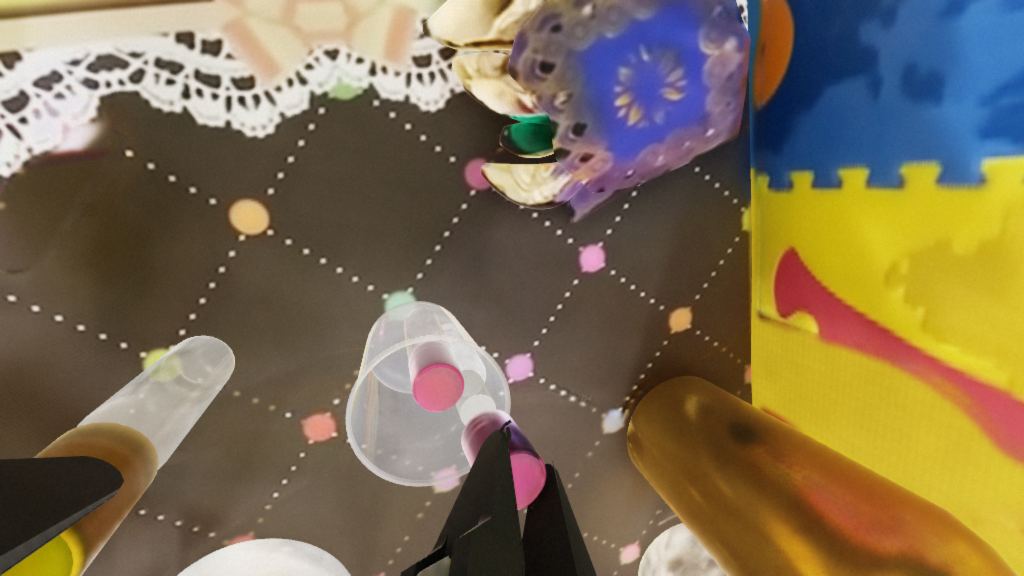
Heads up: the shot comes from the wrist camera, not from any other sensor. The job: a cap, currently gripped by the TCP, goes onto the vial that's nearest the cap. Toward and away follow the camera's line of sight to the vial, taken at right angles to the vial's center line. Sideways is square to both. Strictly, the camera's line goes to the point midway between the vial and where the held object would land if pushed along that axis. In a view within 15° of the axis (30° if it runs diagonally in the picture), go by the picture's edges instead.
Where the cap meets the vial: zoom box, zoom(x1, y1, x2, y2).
zoom(380, 350, 560, 530)
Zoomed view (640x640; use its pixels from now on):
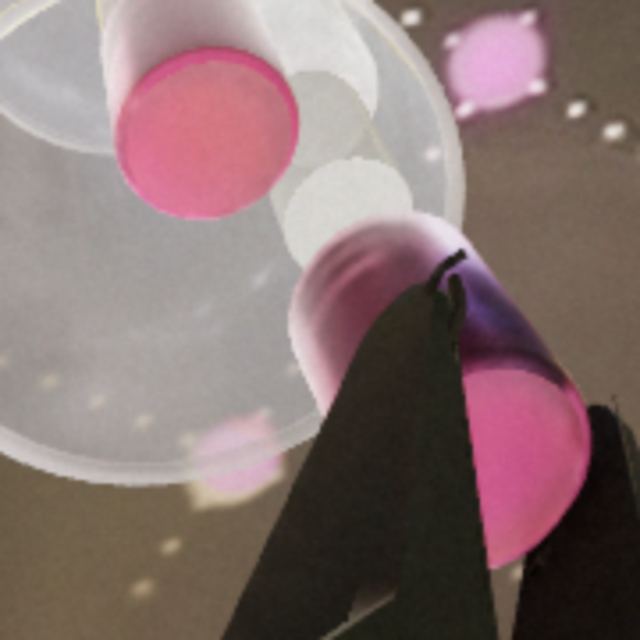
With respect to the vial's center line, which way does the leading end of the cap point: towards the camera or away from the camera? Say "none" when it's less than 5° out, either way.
none
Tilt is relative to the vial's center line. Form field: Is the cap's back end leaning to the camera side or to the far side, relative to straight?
The back end leans 2° to the camera side.
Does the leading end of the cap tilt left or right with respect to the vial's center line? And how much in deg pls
left, 4°
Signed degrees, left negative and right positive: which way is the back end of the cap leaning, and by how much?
+4°
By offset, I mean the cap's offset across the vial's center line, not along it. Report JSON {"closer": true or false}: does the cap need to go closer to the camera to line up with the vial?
{"closer": false}
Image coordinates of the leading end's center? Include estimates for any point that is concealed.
(388, 306)
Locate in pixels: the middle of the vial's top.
(349, 219)
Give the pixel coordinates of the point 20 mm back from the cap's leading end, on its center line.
(468, 440)
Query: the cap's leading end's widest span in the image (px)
208 px
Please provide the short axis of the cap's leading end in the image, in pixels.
174 px
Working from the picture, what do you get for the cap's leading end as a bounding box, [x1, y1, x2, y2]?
[289, 210, 483, 401]
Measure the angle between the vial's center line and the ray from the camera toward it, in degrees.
31°
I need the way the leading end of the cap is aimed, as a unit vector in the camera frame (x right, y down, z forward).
[-0.33, -0.16, 0.93]
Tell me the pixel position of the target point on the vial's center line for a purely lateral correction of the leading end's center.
(396, 327)
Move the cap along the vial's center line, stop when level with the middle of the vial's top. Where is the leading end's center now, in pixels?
(341, 200)
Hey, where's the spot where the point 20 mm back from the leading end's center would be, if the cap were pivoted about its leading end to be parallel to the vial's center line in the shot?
(454, 456)
